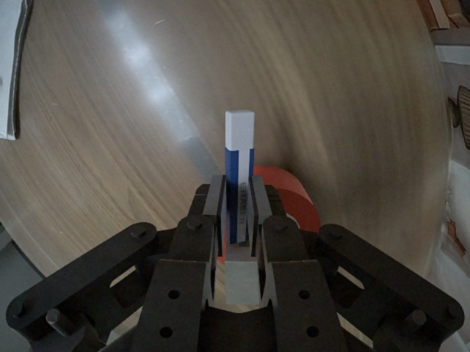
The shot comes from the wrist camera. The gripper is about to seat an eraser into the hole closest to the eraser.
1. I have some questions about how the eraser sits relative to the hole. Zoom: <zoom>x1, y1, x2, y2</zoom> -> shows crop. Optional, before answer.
<zoom>180, 160, 290, 270</zoom>
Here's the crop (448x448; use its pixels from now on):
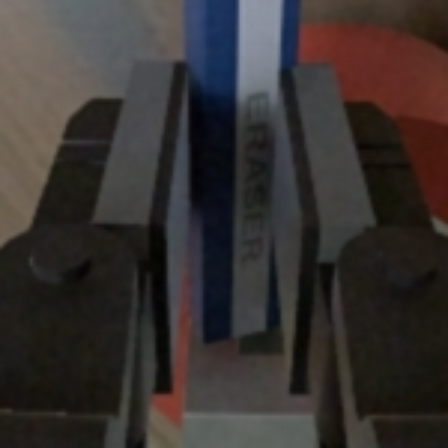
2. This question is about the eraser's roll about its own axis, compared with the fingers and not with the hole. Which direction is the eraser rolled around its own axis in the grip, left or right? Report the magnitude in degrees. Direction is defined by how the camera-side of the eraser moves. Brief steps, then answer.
Across its leading end, its midline runs from (194, 331) to (272, 311)
Square in the fingers, that would run from (192, 320) to (275, 321)
So it's rolled about 21° right
Answer: right, 21 degrees
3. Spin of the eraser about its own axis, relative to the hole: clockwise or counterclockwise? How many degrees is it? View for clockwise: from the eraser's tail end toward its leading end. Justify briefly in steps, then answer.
Across its leading end, its midline runs from (194, 331) to (272, 311)
Matched to the hole, that would run from (192, 320) to (275, 321)
So it's rolled about 22° counterclockwise
Answer: counterclockwise, 22 degrees
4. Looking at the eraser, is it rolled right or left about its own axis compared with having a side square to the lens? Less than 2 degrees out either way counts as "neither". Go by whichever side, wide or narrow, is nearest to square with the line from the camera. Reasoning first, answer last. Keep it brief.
Across its leading end, its midline runs from (194, 331) to (272, 311)
Square to the camera, that would run from (192, 320) to (275, 322)
So it's rolled about 22° right
Answer: right
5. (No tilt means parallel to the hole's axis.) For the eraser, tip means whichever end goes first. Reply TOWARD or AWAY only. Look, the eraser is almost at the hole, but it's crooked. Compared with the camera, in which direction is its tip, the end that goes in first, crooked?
AWAY
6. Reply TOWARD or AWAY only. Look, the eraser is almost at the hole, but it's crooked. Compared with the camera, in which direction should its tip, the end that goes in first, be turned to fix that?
TOWARD
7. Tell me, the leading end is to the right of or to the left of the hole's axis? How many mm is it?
left, 7.2 mm
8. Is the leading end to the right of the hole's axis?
no
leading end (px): (233, 321)
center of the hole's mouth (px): (281, 336)
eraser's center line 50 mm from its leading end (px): (241, 11)
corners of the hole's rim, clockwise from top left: (237, 318), (323, 318), (327, 354), (237, 354)
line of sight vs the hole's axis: 47 degrees
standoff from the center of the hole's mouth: 2.6 mm
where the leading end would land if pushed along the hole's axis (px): (233, 334)
